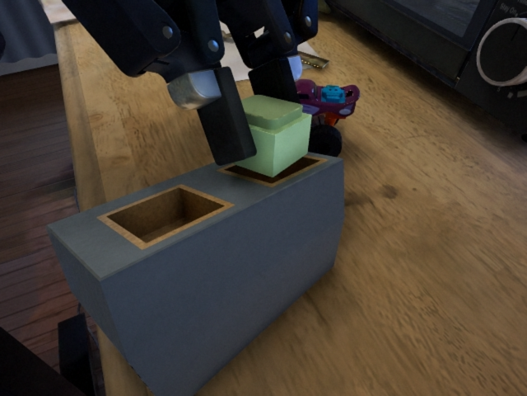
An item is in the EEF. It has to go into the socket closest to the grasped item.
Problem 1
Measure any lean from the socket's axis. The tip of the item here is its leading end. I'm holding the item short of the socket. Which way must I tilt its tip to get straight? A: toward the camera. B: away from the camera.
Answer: A

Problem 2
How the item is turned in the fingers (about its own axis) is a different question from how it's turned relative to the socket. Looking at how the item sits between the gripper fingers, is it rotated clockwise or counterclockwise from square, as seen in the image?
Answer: Counterclockwise

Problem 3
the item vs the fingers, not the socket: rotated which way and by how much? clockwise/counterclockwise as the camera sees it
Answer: counterclockwise, 9°

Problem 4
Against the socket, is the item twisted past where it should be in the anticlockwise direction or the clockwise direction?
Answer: anticlockwise

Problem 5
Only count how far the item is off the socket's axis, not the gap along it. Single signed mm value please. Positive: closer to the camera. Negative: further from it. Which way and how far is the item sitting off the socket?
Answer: -2.6

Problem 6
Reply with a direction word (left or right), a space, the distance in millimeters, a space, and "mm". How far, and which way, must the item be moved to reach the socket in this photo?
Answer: right 4.0 mm

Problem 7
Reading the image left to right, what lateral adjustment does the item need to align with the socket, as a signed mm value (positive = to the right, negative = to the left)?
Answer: +4.0 mm

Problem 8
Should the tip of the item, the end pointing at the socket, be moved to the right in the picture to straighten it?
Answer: Yes
